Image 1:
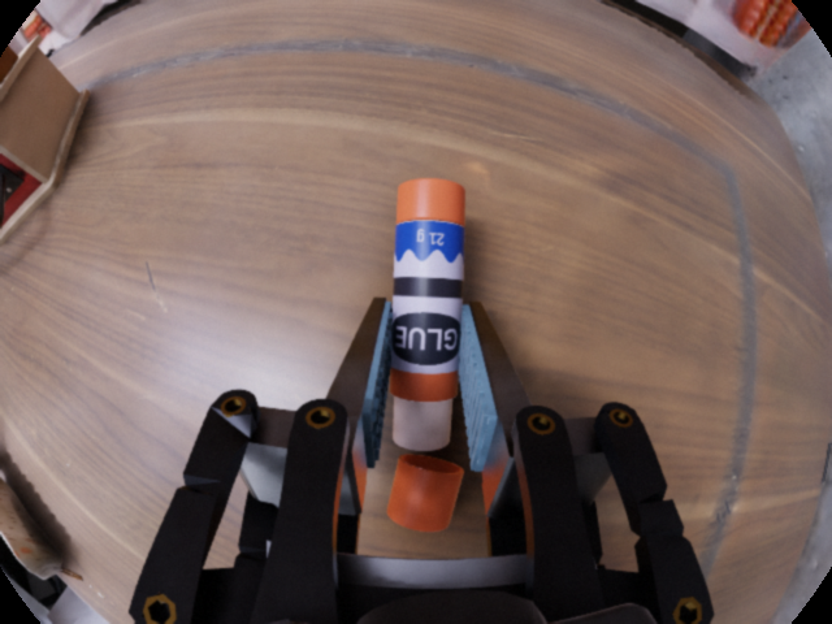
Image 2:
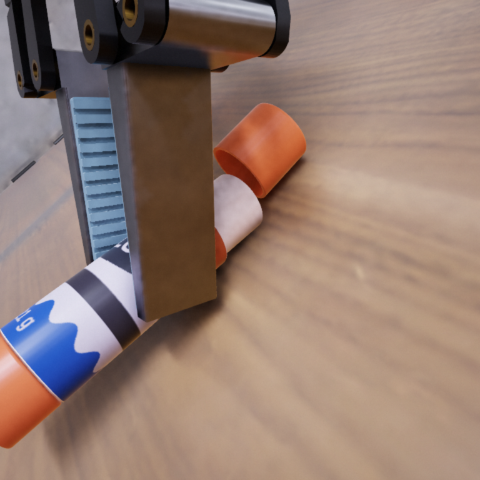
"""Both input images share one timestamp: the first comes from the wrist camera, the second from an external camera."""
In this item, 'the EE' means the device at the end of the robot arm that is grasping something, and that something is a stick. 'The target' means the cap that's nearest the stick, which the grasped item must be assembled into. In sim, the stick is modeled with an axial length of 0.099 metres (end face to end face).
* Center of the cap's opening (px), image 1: (431, 463)
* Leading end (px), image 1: (421, 438)
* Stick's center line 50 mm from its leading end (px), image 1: (427, 315)
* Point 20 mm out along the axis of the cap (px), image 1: (442, 415)
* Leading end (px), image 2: (239, 201)
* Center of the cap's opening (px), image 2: (238, 173)
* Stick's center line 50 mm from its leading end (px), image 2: (129, 288)
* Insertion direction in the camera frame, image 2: [0.66, -0.73, 0.18]
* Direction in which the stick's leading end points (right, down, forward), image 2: [0.67, -0.58, 0.45]
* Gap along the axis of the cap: 8 mm
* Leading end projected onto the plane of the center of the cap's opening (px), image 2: (254, 185)
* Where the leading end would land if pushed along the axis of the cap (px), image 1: (416, 458)
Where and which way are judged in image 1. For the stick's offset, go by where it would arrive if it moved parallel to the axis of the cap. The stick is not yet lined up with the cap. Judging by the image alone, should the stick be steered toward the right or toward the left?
Toward the right
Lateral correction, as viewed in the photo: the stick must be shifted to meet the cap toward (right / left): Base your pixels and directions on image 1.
Right
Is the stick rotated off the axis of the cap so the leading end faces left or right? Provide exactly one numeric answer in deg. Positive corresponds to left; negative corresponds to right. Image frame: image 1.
-9
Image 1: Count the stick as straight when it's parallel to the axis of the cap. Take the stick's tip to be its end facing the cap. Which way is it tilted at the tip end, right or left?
right
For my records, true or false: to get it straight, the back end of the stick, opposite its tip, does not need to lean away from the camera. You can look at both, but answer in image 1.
False
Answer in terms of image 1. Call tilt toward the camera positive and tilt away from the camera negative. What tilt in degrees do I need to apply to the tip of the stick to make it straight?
+16°
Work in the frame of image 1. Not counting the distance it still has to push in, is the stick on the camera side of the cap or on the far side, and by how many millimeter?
On the far side, 4 mm.
